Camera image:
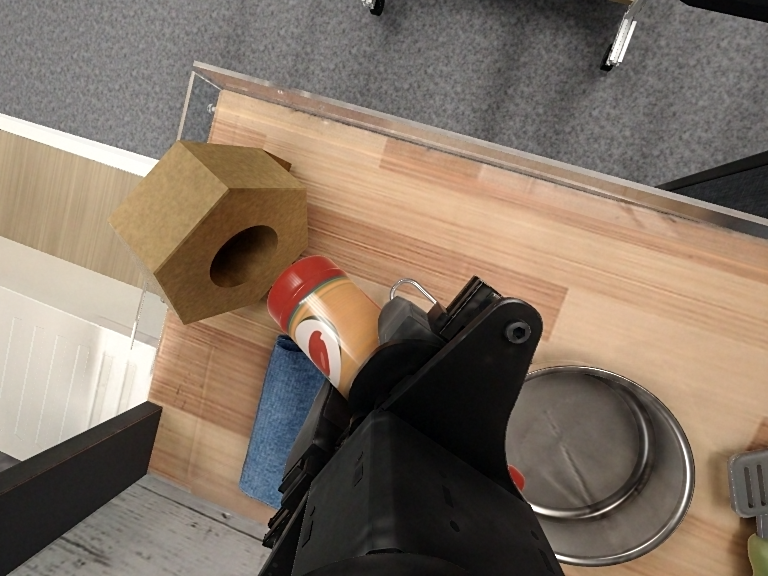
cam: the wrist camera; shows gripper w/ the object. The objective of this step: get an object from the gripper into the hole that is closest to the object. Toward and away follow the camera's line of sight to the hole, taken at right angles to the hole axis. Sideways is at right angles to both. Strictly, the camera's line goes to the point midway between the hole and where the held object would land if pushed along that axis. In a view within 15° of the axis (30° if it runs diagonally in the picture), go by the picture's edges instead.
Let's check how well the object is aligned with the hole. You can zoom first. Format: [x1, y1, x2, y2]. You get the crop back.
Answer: [120, 130, 400, 410]
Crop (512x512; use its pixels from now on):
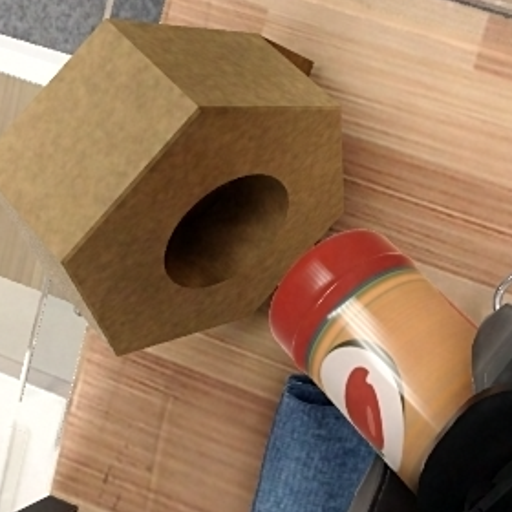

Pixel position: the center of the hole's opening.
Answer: (230, 233)

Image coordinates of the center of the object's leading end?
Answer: (325, 281)

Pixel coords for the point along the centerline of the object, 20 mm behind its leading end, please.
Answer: (380, 337)

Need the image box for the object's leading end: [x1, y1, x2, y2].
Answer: [265, 225, 379, 333]

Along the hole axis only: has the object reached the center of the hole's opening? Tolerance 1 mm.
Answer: no

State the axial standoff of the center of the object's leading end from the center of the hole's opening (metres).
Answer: 0.033 m

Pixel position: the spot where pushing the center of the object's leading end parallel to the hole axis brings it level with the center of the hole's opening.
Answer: (238, 195)

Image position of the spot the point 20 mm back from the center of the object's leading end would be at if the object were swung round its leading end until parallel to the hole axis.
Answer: (383, 338)

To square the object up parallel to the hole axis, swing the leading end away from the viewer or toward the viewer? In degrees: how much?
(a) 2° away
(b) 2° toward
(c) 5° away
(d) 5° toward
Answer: d

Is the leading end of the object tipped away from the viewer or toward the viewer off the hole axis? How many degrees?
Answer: away, 5°

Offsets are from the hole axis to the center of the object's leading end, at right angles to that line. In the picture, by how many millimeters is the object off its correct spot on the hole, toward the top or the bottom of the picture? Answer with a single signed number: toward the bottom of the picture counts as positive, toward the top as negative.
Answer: -8 mm

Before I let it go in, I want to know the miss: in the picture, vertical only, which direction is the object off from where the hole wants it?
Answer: Up

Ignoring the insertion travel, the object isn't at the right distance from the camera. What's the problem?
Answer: It's too close to the camera.

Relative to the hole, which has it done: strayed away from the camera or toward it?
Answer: toward
